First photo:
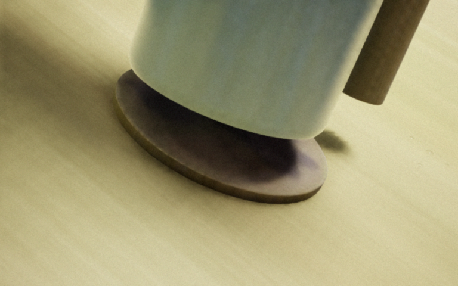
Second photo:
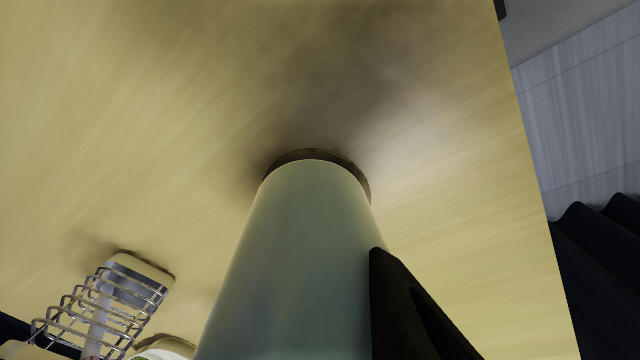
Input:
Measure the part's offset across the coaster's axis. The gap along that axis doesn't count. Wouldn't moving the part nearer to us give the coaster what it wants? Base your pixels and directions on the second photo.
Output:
No
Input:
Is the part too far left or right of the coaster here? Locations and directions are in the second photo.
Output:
left
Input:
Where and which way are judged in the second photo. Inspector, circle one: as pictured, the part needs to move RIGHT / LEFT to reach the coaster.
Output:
Right
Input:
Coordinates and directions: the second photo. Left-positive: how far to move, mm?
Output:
-1.6 mm
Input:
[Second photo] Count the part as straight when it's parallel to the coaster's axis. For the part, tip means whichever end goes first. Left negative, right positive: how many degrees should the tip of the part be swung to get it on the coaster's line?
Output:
9°
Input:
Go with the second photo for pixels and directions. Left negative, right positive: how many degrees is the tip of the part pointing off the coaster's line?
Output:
-9°
